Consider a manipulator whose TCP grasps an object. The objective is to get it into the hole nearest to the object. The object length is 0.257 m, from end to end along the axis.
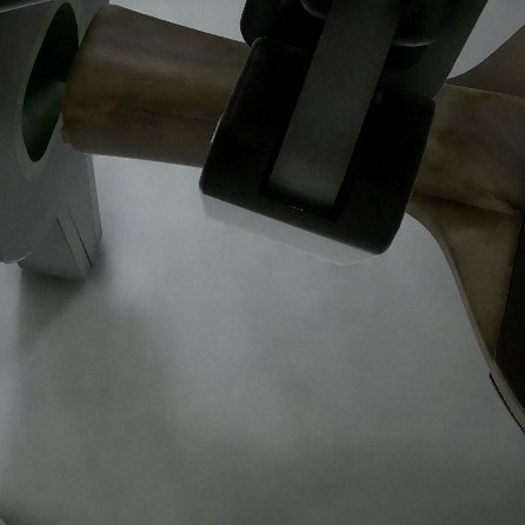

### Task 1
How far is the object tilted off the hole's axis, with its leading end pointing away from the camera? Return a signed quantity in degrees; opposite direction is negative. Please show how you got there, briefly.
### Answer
If it were straight, the object would be seen about 74° from end-on
It's seen about 72° from end-on
Its back end leans 74 - 72 = 2° closer to the camera, so its leading end points farther from the camera
Answer: 2
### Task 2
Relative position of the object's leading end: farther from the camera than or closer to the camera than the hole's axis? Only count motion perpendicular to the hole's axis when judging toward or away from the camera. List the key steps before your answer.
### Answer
Leading end at (86, 76), hole at (51, 82)
Gap along the axis ≈ 6.3 mm
Pushed straight in, it lands at (59, 70)
Its miss has a component of 5.7 px farther from the camera
Scale that way ≈ 1.33 px/mm
Offset = 5.7 / 1.33 = 4.3 mm
Answer: Farther
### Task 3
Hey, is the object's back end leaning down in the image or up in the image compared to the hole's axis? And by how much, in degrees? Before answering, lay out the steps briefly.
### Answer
Leading end at (86, 76)
50 mm back along its center line: (300, 120)
If it were straight, that would be at (300, 122)
The difference has a component of 2.4 px up in the image
At about 4.57 px/mm, that's 2.4 / 4.57 = 0.5 mm
Its back end leans asin(0.5 / 50) = 1° that way, so its leading end points down in the image
Answer: 1 degree up
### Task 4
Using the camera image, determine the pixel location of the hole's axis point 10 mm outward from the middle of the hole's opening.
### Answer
(93, 92)
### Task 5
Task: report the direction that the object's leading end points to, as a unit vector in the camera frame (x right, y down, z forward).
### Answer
[-0.96, -0.22, 0.16]
